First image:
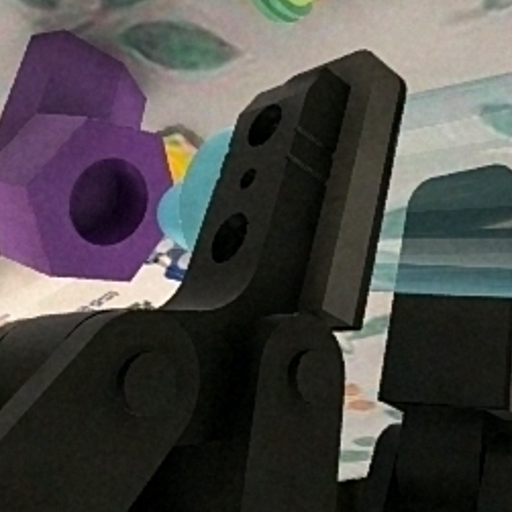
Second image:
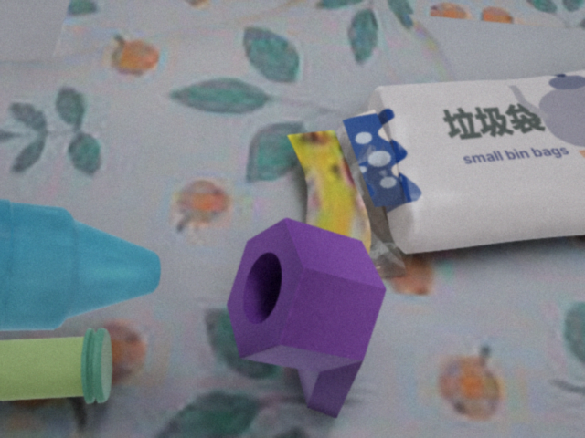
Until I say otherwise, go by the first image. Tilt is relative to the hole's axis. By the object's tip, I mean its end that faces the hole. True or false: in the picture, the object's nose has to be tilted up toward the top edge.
True
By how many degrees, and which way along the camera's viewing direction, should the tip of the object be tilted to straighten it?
5.1° toward the camera
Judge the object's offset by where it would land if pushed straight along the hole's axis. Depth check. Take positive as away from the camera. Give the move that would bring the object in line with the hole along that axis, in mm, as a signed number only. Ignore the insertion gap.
+3.3
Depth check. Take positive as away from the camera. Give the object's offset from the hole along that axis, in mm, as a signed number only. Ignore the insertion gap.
-3.3
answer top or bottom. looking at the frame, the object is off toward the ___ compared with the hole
top
